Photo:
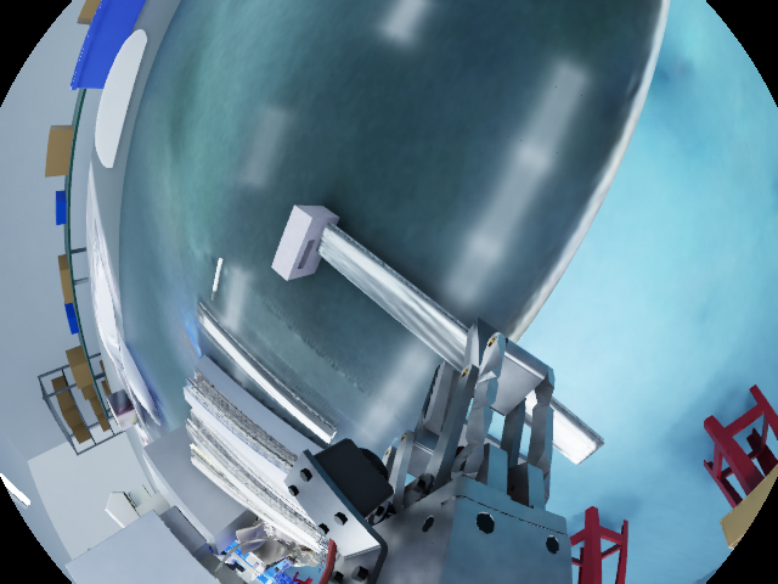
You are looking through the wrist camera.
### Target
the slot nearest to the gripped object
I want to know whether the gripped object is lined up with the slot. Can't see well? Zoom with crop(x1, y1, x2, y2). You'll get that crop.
crop(240, 110, 430, 300)
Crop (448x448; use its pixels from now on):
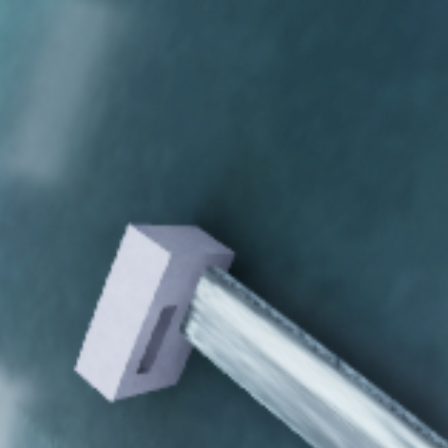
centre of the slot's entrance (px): [156, 340]
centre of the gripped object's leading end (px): [198, 299]
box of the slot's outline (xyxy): [135, 305, 178, 375]
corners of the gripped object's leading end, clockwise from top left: [206, 265], [219, 266], [190, 331], [177, 332]
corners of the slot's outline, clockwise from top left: [163, 306], [178, 305], [149, 371], [135, 375]
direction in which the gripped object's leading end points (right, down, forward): [-0.74, -0.60, 0.30]
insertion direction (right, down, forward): [-0.78, -0.58, 0.23]
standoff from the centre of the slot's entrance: 3 mm
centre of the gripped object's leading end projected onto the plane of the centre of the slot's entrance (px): [192, 295]
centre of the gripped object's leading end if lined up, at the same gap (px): [161, 344]
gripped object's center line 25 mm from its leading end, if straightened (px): [250, 338]
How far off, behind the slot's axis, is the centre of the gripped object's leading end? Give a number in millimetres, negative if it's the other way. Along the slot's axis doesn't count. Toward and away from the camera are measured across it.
1
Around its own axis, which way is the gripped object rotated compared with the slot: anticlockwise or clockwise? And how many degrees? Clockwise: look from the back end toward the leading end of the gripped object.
0°
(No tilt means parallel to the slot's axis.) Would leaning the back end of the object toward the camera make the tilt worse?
Yes
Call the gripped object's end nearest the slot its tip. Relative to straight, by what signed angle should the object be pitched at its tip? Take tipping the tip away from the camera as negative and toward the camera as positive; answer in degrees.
+4°
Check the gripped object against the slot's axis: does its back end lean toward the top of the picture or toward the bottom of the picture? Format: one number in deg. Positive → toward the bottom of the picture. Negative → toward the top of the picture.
2
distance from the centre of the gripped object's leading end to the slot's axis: 20 mm
